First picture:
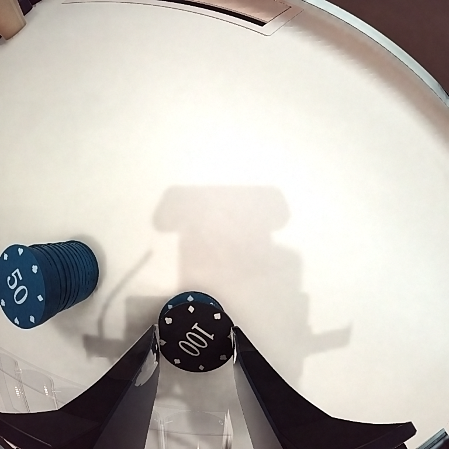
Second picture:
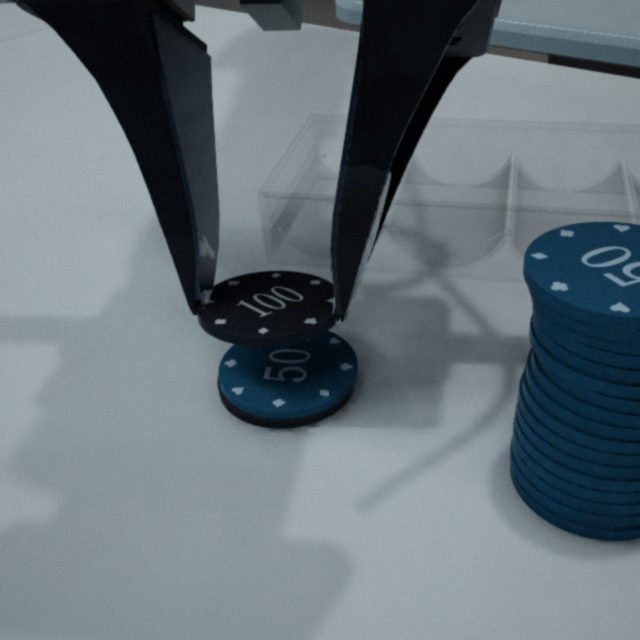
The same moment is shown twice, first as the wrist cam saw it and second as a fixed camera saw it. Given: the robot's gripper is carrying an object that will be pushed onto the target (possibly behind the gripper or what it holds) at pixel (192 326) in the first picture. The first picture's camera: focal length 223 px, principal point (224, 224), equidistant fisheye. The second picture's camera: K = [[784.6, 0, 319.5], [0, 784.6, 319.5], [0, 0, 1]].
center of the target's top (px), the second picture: (287, 364)
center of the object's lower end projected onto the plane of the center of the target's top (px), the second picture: (276, 362)
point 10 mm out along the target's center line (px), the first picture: (190, 331)
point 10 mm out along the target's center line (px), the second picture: (285, 335)
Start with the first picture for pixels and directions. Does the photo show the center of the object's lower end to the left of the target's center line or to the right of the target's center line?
right
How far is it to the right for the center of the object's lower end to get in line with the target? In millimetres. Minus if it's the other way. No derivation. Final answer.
-3.5
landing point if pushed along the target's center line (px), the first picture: (198, 327)
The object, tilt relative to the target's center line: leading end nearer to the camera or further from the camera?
nearer
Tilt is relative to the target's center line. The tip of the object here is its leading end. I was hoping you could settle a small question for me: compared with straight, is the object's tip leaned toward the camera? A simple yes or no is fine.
Yes
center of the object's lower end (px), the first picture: (196, 337)
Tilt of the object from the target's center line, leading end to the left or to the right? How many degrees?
left, 1 degree
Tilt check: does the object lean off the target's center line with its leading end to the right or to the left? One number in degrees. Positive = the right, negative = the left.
-1
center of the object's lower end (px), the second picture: (270, 310)
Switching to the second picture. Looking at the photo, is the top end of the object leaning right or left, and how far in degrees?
Right, 2°
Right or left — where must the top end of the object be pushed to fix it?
It must be pushed to the left.
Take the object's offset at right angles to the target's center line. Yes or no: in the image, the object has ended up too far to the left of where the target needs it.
Yes
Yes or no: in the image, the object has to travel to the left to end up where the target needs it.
No
